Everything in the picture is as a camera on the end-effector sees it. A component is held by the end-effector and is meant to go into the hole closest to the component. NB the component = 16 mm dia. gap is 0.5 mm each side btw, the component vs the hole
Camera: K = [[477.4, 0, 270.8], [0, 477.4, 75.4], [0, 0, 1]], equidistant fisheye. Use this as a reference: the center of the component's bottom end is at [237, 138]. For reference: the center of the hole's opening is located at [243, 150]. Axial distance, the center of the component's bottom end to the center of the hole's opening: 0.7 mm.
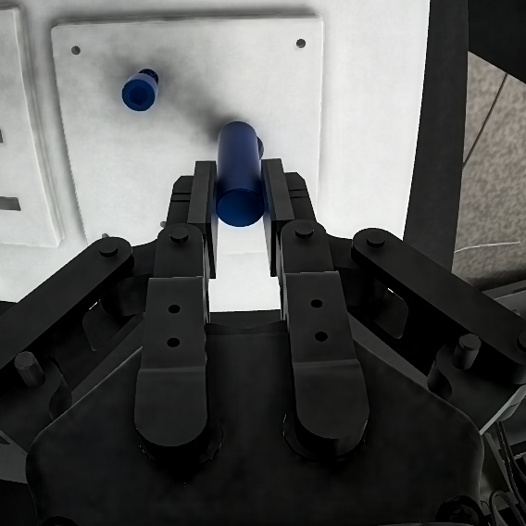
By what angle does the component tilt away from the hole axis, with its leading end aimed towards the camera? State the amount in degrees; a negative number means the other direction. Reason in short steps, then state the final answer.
If it were straight, the component would be seen about 25° from end-on
It's seen about 28° from end-on
Its tail end leans 28 - 25 = 3° further from the camera, so its leading end points nearer to the camera
=> 3
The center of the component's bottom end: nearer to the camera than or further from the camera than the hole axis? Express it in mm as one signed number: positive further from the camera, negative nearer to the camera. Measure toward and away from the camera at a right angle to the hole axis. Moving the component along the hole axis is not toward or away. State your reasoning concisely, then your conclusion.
Leading end at [237, 138], hole at [243, 150]
Gap along the axis ≈ 0.7 mm
Pushed straight in, it lands at [237, 137]
Its miss has a component of 13.1 px nearer to the camera
Scale that way ≈ 2.15 px/mm
Offset = 13.1 / 2.15 = 6.1 mm
=> -6.1
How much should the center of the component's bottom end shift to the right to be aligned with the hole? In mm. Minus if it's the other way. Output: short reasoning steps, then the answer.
Leading end at [237, 138], hole at [243, 150]
Gap along the axis ≈ 0.7 mm
Pushed straight in, it lands at [237, 137]
Its miss has a component of 4.8 px to the left
Scale that way ≈ 2.39 px/mm
Offset = 4.8 / 2.39 = 2.0 mm
=> 2.0
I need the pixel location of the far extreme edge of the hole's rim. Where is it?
[243, 168]
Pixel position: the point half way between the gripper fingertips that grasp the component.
[239, 193]
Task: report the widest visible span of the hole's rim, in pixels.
41 px
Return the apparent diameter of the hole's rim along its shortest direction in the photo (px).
36 px
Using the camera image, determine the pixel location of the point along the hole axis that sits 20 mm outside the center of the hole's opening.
[244, 173]
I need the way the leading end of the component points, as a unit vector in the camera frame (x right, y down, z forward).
[-0.08, -0.36, 0.93]
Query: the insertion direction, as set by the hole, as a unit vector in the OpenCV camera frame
[-0.08, -0.30, 0.95]
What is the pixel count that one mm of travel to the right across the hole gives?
2.4
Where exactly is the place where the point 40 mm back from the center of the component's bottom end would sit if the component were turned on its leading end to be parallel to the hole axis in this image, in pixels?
[239, 187]
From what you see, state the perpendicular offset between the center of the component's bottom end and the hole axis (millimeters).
6.4 mm
